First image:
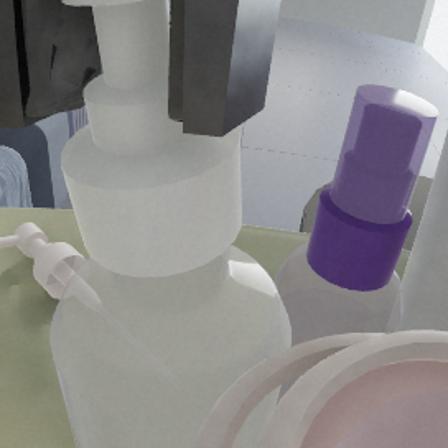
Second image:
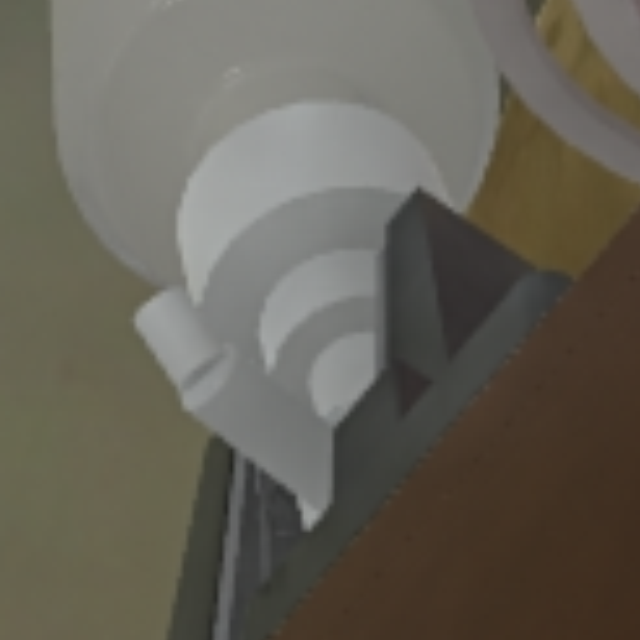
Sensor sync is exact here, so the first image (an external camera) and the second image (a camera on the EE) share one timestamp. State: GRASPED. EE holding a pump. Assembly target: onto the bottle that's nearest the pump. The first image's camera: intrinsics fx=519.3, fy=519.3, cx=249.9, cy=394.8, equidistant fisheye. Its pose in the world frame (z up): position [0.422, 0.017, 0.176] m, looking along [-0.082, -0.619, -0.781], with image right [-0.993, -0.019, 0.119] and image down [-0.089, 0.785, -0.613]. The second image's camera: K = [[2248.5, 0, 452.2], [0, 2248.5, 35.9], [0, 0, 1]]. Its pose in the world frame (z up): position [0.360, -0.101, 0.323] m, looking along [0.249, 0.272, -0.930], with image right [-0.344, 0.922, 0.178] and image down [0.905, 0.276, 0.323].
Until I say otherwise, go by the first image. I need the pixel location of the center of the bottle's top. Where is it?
(171, 269)

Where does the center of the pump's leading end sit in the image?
(162, 224)

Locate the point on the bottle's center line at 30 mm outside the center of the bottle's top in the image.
(178, 101)

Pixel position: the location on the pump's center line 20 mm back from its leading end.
(148, 108)

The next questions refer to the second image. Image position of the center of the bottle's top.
(295, 159)

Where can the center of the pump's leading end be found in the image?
(311, 216)

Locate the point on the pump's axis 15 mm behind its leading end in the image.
(336, 302)

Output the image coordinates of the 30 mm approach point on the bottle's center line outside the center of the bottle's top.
(335, 292)

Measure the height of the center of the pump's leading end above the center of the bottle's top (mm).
10

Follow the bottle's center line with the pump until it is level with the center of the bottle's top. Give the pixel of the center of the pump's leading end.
(299, 176)

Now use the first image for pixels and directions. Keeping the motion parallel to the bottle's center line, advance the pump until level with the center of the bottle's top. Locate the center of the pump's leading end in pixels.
(161, 272)

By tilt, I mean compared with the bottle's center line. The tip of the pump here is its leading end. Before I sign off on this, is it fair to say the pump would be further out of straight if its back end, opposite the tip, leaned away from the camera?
No

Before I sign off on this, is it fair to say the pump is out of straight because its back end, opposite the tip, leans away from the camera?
No

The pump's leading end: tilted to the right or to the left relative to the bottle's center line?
right

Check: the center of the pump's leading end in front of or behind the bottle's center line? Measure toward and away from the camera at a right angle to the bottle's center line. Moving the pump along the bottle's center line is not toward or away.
in front

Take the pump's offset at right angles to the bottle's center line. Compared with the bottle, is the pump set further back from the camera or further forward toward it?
Further forward

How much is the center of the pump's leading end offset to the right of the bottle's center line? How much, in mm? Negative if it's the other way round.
-2

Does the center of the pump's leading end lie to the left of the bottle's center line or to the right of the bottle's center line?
left
